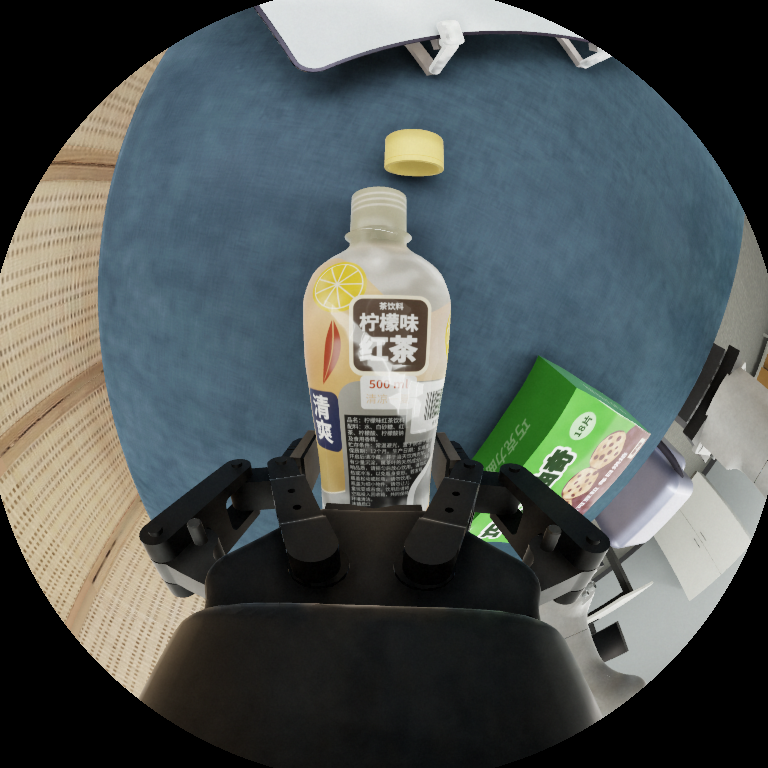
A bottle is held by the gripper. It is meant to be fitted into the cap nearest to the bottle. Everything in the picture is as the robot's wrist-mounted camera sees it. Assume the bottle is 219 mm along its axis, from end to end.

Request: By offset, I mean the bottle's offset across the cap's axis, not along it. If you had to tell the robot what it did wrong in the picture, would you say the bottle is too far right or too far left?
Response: I'd say it's too far left.
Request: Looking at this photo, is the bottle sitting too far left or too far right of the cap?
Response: It's sitting too far left.
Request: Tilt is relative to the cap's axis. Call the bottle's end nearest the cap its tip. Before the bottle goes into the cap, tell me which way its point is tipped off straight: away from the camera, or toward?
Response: Away
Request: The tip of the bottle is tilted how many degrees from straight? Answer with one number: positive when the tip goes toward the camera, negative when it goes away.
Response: -16°
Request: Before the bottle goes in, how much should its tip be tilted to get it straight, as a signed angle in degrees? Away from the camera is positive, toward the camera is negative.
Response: -16°
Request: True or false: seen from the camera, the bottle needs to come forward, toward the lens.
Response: False
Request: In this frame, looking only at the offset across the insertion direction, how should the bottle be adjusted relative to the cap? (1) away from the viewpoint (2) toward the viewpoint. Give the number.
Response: 1
